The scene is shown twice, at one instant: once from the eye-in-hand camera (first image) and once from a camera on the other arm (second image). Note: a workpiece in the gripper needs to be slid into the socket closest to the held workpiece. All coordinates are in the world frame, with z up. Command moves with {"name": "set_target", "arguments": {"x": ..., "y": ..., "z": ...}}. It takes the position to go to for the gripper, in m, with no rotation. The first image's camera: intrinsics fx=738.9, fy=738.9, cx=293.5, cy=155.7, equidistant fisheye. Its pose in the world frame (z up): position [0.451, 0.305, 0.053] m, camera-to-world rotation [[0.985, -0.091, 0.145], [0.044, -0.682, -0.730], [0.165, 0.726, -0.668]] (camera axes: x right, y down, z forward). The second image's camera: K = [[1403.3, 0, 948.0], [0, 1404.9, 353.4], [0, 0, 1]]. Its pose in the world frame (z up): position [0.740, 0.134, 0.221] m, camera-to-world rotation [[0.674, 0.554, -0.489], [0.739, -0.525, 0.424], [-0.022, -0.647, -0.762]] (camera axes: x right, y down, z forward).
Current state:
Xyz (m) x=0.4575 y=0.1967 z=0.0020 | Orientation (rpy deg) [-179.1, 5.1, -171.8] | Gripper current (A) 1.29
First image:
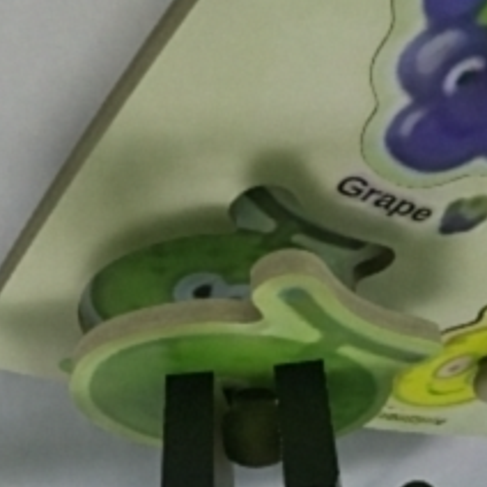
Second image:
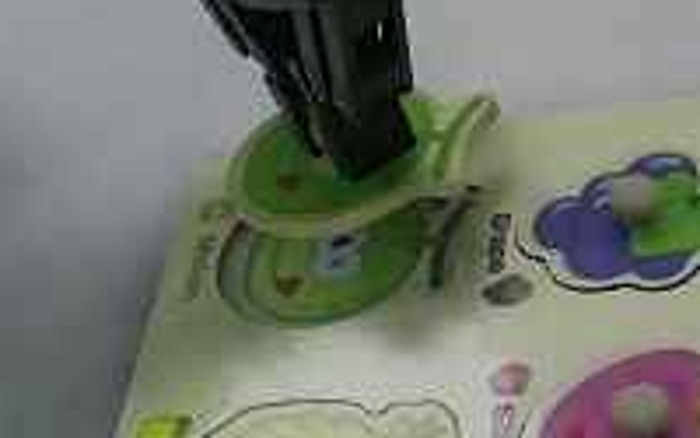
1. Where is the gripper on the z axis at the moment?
0.0020 m
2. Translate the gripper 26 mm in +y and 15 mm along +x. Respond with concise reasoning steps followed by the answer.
Now at x=0.4575 y=0.1967 z=0.0020
Move by x=0.0150 y=0.0260 z=0.0000
x: 0.4575 + 0.0150 = 0.4725
y: 0.1967 + 0.0260 = 0.2227
z: 0.0020 + 0.0000 = 0.0020
Final answer: {"name": "set_target", "arguments": {"x": 0.4725, "y": 0.2227, "z": 0.0020}}
